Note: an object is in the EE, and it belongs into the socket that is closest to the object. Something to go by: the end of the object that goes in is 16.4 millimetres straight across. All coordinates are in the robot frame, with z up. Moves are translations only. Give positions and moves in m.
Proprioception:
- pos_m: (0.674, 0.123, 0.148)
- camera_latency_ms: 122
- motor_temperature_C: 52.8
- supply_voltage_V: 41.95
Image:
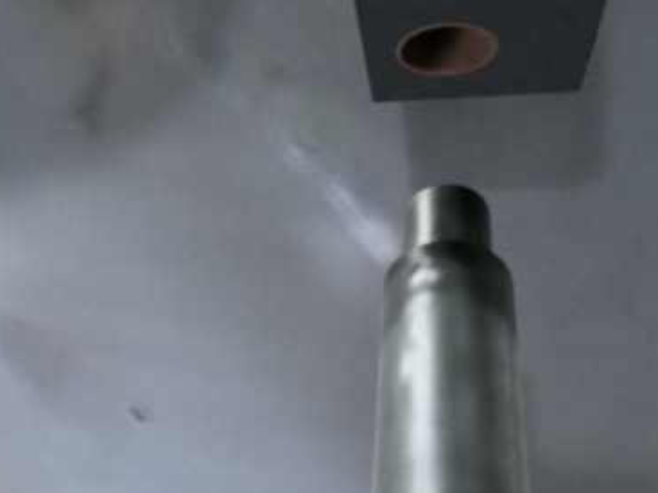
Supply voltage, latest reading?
41.95 V
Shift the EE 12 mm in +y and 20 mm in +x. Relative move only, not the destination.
(0.020, 0.012, 0.000)
